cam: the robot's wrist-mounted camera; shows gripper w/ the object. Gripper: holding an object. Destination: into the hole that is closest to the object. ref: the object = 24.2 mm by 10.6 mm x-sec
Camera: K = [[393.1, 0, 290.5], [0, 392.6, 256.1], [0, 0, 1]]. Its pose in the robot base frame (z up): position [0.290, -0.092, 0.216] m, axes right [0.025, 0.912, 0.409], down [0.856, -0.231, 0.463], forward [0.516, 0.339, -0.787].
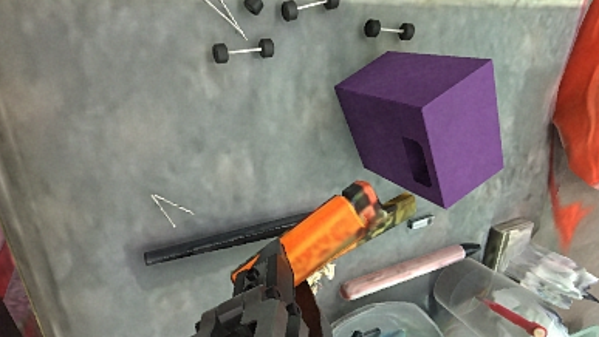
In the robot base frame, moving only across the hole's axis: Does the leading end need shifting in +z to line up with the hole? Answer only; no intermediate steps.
No
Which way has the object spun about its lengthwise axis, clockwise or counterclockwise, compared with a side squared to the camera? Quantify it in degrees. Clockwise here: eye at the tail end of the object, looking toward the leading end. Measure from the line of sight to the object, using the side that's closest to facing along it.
Clockwise, 20 degrees
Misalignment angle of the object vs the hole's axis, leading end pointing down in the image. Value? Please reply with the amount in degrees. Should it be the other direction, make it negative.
-1
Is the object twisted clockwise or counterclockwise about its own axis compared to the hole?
Counterclockwise
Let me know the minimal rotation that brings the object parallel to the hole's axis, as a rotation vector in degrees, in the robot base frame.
[-1, 0, -3]
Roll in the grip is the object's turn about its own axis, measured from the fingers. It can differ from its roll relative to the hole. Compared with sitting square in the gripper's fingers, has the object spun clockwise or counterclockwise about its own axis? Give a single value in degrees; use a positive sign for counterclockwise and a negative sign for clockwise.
9
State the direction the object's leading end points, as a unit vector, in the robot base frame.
[-0.47, 0.88, 0.02]
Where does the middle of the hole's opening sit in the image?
(417, 163)
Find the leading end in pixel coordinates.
(375, 197)
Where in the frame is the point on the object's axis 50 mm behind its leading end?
(295, 256)
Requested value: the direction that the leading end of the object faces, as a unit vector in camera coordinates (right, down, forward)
[0.80, -0.60, 0.04]
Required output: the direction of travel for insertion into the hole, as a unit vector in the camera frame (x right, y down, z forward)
[0.81, -0.58, 0.08]
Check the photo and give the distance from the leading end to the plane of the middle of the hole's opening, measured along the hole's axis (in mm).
28.5 mm
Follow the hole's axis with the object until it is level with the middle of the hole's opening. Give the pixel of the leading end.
(419, 165)
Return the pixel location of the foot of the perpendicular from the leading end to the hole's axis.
(372, 194)
